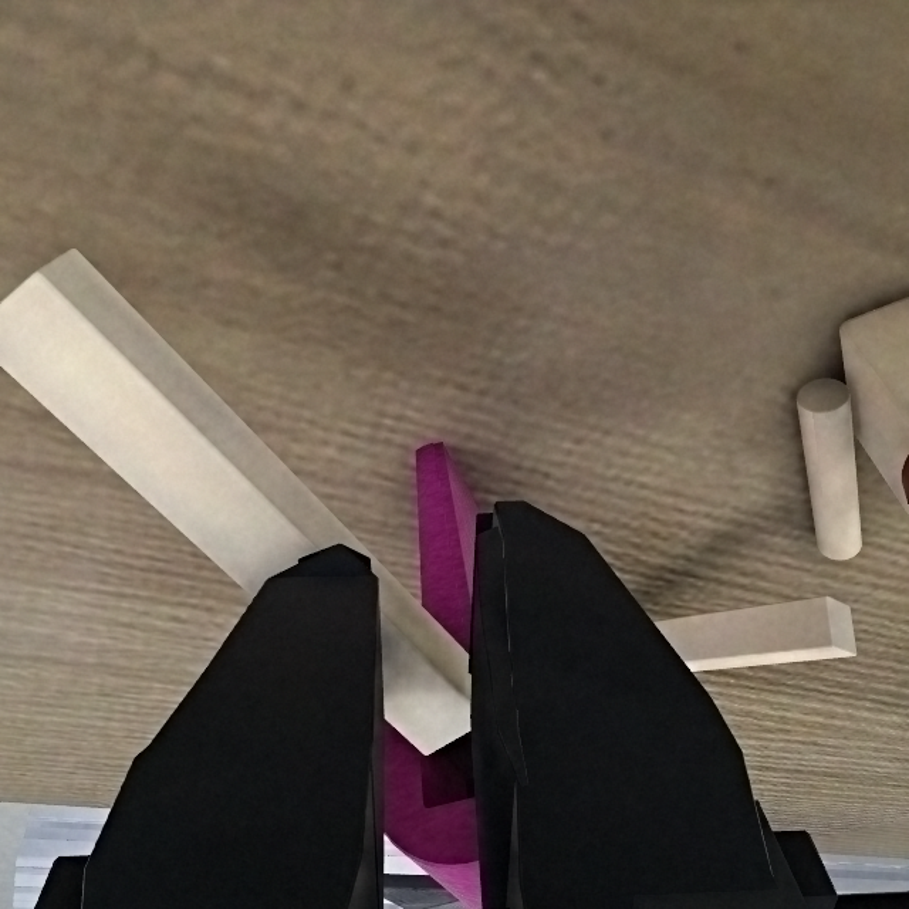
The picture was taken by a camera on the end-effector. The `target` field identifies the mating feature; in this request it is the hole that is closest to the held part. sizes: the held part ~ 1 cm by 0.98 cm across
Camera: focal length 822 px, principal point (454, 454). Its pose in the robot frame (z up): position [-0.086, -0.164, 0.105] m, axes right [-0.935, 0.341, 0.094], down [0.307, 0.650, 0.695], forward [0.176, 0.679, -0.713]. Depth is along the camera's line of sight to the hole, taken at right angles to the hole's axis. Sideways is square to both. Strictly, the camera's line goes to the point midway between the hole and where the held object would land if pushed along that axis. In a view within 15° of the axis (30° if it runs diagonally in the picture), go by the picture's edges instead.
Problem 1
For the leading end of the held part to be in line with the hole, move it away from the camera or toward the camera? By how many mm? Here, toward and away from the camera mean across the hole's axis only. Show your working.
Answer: Leading end at (455, 711), hole at (461, 754)
Gap along the axis ≈ 8.4 mm
Pushed straight in, it lands at (476, 738)
Its miss has a component of 2.6 px away from the camera
Scale that way ≈ 6.65 px/mm
Offset = 2.6 / 6.65 = 0.4 mm
=> Toward, 0.4 mm
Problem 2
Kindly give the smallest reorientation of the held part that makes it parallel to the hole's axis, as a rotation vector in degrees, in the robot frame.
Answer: [-16, 0, -16]
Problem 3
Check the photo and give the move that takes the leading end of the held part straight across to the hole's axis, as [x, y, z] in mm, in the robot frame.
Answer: [2.3, 0.0, 1.8]
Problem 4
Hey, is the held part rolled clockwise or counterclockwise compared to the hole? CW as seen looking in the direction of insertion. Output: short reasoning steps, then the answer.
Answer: Across its leading end, its midline runs from (424, 728) to (486, 692)
Matched to the hole, that would run from (424, 726) to (486, 695)
So it's rolled about 6° counterclockwise
=> Counterclockwise
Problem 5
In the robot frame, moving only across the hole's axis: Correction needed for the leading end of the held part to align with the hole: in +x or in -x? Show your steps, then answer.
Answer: Move right ≈ -2.9 mm, along [-0.87, 0.00, -0.50]
Move away from the camera ≈ -0.4 mm, along [0.50, 0.00, -0.87]
x: -2.9 × -0.87 + -0.4 × 0.5 = 2.3 mm
=> +x
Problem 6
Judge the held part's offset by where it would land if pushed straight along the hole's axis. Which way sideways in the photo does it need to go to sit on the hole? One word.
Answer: left
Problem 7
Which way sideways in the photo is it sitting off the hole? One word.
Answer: right
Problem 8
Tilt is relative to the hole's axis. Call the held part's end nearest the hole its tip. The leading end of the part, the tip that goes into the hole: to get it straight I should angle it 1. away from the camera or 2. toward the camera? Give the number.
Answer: 1
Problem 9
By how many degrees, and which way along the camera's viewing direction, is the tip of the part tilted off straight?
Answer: 22° toward the camera
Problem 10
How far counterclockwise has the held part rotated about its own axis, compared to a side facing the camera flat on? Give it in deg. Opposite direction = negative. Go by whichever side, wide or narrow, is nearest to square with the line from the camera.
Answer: -29
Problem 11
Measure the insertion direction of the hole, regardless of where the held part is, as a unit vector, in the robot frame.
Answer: [0.00, 1.00, 0.00]
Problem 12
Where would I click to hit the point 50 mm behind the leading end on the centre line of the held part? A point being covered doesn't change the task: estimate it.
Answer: (171, 433)
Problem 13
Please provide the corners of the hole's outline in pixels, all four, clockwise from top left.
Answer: (417, 724), (497, 702), (509, 788), (423, 810)
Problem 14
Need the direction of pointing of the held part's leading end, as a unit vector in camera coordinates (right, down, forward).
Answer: [0.59, 0.70, 0.39]
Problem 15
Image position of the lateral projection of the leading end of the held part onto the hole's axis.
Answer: (439, 728)
